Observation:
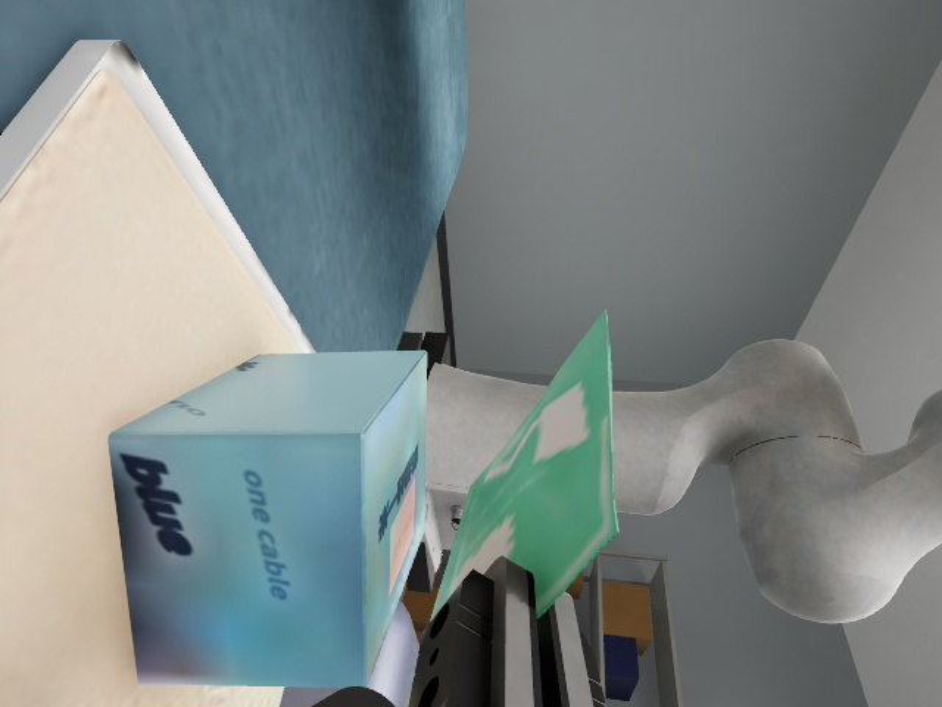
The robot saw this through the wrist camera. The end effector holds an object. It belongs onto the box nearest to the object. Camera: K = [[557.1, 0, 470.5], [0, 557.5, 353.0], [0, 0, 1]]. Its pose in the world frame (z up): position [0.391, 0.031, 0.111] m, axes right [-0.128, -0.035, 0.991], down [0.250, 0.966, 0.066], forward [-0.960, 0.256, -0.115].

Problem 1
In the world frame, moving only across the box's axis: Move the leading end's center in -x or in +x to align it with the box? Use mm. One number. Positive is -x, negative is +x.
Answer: 12.7
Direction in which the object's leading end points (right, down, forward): [-0.86, -0.50, -0.05]
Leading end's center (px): [495, 490]

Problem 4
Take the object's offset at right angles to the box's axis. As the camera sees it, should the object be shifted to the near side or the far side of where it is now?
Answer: the far side

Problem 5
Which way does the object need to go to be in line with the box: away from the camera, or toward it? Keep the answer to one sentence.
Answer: It needs to go away from the camera.

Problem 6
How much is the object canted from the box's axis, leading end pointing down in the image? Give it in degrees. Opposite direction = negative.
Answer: -23.0

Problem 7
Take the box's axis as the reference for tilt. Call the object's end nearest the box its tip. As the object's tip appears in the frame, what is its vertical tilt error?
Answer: Tip tilted up
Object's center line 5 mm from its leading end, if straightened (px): [513, 491]
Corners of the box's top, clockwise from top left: [428, 349], [425, 532], [366, 691], [362, 428]

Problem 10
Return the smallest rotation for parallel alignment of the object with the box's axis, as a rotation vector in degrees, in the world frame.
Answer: [28, 2, 0]

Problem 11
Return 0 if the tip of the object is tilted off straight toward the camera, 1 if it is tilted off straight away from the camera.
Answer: 0

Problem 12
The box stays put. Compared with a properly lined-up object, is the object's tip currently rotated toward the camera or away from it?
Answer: The tip is rotated 16.5° toward the camera.
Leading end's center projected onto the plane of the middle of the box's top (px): [391, 480]

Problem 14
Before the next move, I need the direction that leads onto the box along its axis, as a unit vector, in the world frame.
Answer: [0.00, 0.00, -1.00]
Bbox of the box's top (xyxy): [362, 349, 428, 691]

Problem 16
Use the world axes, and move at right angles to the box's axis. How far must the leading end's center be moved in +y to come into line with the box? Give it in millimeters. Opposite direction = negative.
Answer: 11.3
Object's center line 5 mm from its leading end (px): [510, 498]
